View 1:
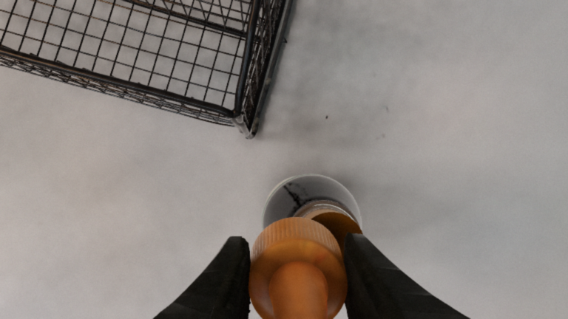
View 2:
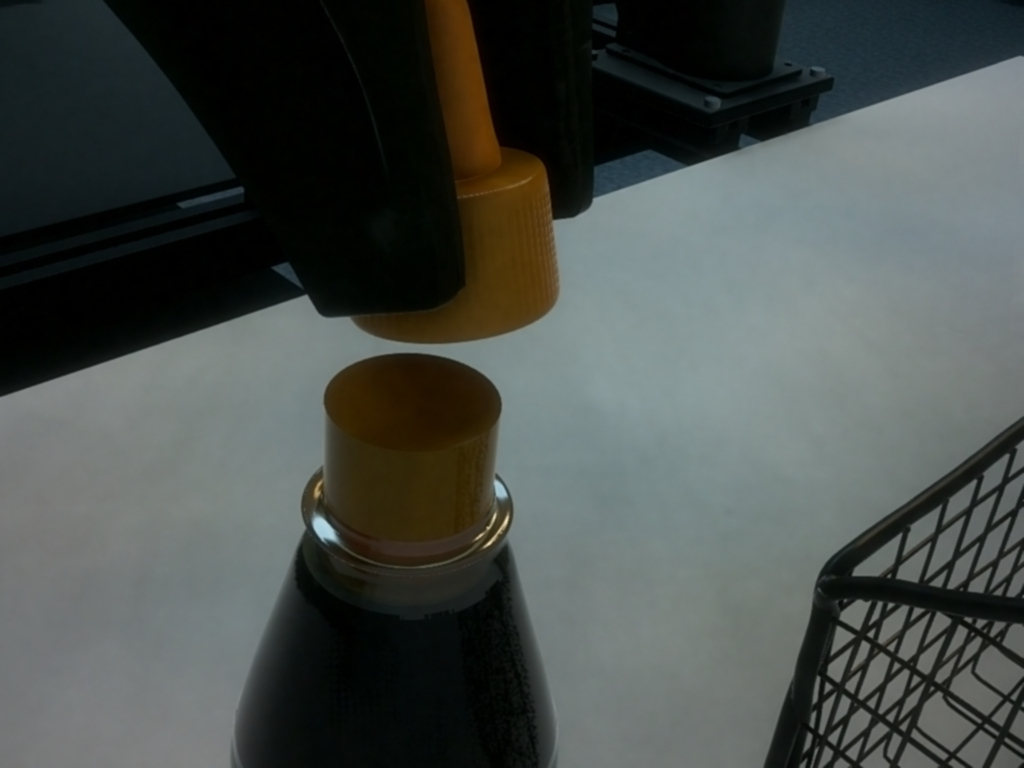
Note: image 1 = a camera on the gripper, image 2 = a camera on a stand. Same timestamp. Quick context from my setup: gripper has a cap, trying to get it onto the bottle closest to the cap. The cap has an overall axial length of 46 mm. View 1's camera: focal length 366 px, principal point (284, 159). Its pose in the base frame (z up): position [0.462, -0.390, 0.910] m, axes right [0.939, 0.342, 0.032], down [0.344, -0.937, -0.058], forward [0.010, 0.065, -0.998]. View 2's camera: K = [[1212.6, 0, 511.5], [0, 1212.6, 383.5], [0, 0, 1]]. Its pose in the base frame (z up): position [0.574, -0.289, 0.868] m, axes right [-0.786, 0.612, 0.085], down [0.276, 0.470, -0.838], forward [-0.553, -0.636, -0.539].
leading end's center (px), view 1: (295, 260)
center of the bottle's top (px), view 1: (331, 246)
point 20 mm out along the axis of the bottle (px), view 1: (341, 257)
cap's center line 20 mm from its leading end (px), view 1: (298, 288)
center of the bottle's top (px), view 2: (413, 399)
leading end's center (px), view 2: (453, 301)
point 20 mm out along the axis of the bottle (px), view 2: (419, 274)
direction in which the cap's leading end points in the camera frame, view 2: [0.07, 0.90, 0.43]
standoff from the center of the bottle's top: 8.7 mm
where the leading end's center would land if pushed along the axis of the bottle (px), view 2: (450, 352)
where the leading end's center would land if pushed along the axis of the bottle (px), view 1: (294, 255)
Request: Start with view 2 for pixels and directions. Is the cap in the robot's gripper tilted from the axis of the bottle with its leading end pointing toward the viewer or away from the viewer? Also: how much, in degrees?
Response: 7.5° toward
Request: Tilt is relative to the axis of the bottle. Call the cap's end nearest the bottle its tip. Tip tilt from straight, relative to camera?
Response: 7.5° toward the camera.
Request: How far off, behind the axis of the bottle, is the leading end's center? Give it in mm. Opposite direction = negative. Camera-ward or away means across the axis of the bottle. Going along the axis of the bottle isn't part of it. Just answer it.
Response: 13.4
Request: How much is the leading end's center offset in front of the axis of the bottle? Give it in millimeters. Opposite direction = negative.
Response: -13.4
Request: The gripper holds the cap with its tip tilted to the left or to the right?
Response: The tip is tilted to the right.
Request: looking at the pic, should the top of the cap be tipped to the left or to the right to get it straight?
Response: right
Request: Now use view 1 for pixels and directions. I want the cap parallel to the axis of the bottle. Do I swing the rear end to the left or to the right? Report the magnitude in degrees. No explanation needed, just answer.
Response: 1.3° right
